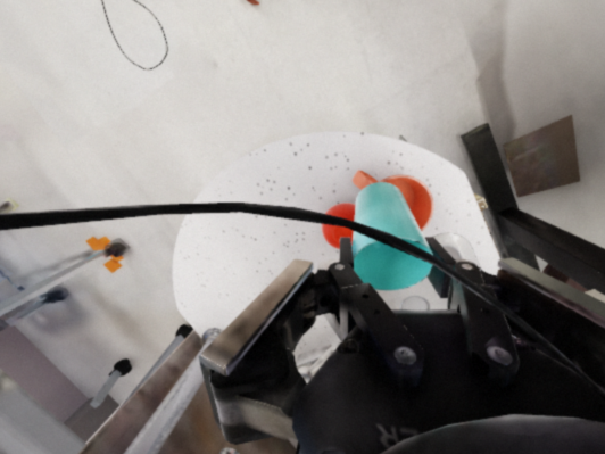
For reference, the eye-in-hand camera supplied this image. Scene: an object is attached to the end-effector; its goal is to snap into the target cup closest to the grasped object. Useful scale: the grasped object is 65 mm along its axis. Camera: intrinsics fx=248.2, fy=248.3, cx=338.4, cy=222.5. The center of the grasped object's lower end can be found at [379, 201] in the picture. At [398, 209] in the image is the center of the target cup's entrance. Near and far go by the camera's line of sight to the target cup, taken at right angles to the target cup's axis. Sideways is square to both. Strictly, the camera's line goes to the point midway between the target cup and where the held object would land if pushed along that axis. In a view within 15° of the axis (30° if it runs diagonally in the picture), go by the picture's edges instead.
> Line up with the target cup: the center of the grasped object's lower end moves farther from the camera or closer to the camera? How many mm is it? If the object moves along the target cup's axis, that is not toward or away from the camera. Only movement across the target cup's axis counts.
16 mm farther
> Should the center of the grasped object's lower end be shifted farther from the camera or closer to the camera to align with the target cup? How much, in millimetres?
16 mm farther
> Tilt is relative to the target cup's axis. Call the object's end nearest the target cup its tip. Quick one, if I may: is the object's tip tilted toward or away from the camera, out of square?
Toward
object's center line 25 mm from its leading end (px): [383, 222]
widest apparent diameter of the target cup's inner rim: 65 px
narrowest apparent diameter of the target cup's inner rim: 60 px
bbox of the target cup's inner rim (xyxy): [366, 177, 431, 238]
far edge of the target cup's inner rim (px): [407, 237]
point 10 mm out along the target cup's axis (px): [400, 212]
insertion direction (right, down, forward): [0.11, -0.33, 0.94]
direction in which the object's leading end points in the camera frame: [0.02, -0.65, 0.76]
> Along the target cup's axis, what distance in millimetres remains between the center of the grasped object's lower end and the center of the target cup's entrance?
Can't tell exactly at this size: roughly 2 to 25 mm. A closer look would settle it.
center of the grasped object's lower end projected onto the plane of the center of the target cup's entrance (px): [378, 197]
